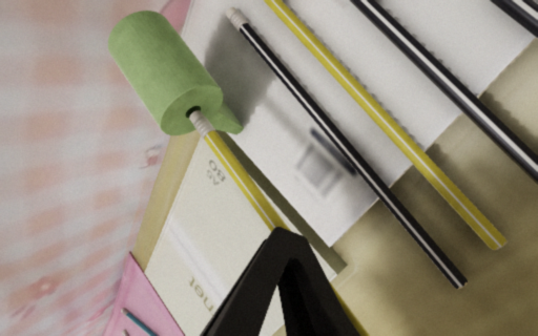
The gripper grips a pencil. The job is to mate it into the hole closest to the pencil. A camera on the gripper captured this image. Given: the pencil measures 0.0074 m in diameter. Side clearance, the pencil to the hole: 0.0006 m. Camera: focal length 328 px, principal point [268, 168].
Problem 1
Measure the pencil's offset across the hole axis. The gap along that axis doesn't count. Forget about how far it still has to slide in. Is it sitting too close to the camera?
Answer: No
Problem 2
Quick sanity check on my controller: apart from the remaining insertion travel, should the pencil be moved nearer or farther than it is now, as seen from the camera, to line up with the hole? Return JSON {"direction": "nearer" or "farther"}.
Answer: {"direction": "nearer"}
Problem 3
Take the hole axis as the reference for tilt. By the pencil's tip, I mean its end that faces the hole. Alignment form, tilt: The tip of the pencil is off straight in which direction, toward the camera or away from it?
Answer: The tip is off straight by 6° away from the camera.
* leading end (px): [194, 114]
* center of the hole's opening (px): [193, 111]
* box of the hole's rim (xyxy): [185, 105, 200, 118]
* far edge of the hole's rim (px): [195, 115]
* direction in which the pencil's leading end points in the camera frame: [-0.58, -0.73, 0.36]
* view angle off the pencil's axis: 54°
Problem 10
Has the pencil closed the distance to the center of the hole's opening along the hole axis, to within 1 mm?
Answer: yes
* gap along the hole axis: 0.3 mm
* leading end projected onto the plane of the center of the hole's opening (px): [194, 114]
